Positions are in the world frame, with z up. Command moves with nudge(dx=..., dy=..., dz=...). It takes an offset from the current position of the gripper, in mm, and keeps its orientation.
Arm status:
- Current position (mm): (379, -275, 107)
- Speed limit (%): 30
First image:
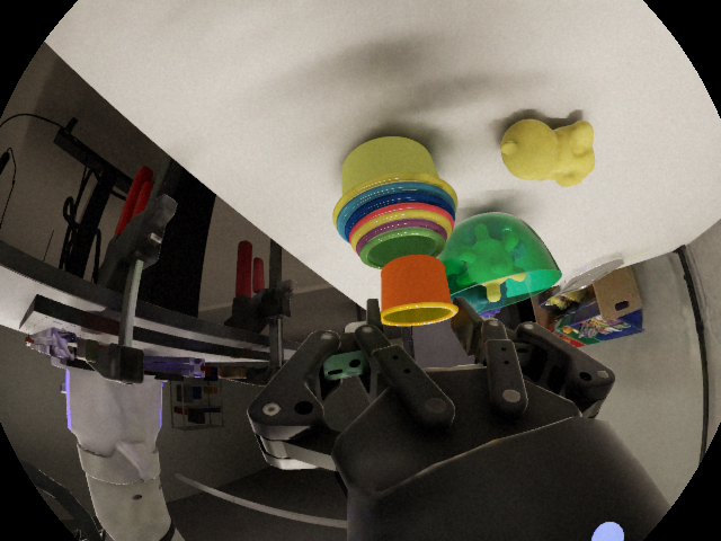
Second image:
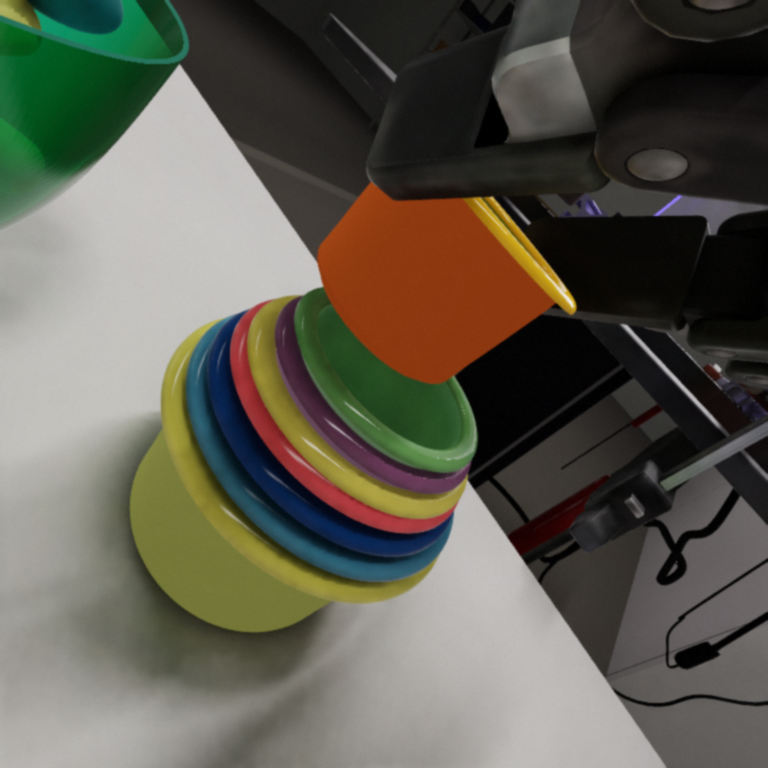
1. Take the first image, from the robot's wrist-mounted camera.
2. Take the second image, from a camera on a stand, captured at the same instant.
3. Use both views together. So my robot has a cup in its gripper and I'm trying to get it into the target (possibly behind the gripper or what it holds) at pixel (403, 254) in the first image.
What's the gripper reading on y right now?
-275 mm
